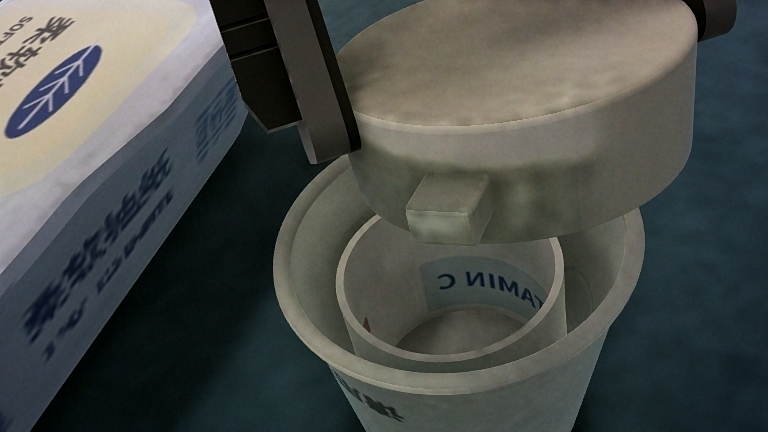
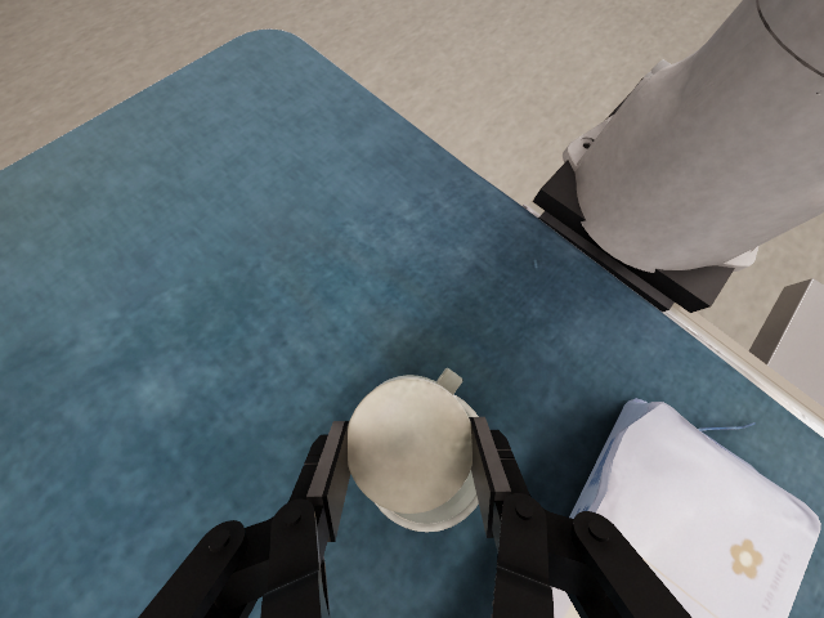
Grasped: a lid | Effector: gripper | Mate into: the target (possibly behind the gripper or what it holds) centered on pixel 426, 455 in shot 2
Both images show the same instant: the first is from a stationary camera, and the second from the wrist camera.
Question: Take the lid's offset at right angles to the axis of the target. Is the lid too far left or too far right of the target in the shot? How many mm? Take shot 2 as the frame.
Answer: Left, 9.5 mm
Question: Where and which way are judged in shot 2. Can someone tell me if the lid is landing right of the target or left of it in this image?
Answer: It's landing left of it.
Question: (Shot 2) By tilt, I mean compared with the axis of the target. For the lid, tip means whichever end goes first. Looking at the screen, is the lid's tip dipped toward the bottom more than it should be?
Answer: No
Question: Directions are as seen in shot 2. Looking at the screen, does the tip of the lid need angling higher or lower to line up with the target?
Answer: Lower
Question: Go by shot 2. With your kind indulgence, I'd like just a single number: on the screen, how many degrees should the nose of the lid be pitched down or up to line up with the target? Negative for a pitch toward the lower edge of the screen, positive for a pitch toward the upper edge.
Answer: -12°
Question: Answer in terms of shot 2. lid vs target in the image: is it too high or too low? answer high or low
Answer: high
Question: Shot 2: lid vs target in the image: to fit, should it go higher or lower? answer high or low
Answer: low
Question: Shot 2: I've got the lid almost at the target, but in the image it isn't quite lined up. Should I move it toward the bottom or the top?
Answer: bottom
